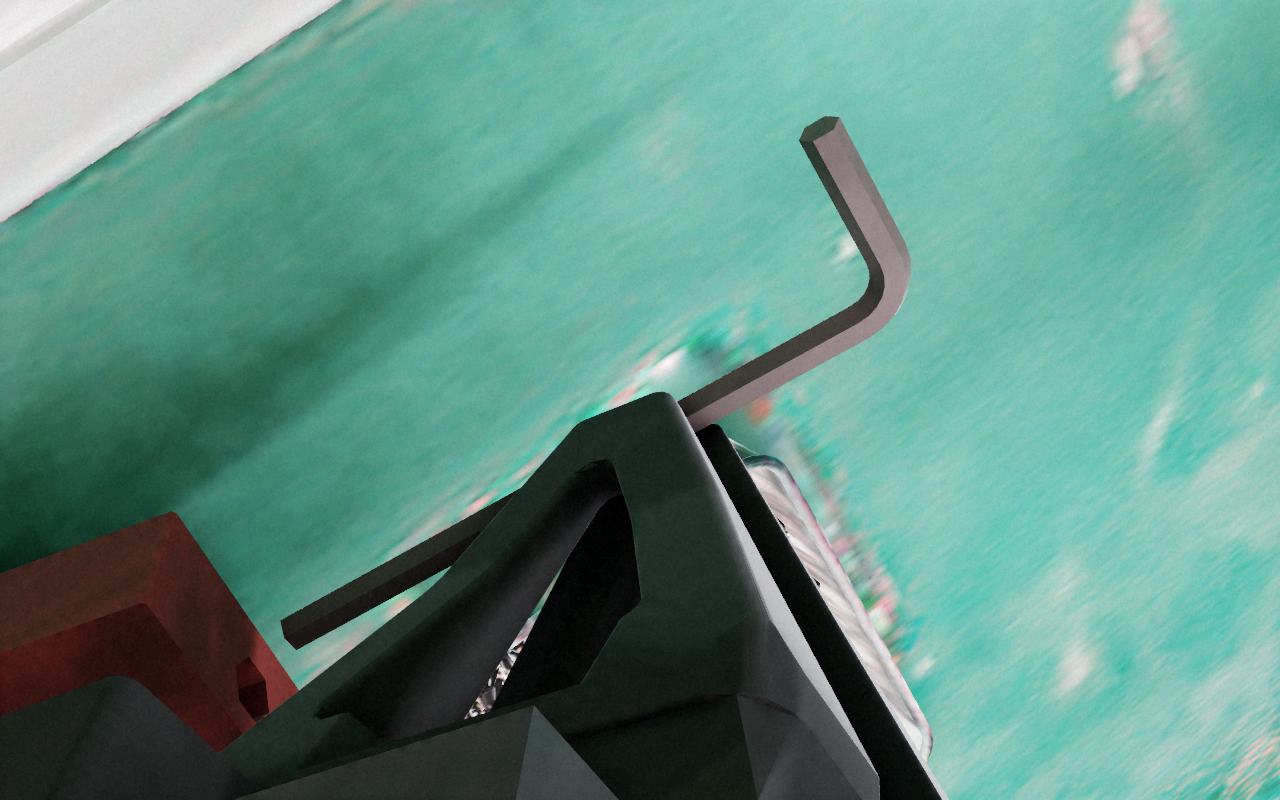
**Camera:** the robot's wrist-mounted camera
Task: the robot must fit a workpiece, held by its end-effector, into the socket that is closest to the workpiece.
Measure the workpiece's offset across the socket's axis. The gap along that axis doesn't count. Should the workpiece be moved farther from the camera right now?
No
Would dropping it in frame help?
Yes
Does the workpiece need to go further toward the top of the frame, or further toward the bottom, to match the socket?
Further toward the bottom
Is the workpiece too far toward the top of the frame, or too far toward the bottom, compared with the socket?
Too far toward the top
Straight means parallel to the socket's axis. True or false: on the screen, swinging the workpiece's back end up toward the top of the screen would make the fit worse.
True
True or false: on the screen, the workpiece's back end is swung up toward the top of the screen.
True
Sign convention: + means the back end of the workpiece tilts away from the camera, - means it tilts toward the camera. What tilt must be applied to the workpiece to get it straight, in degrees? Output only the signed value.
+6
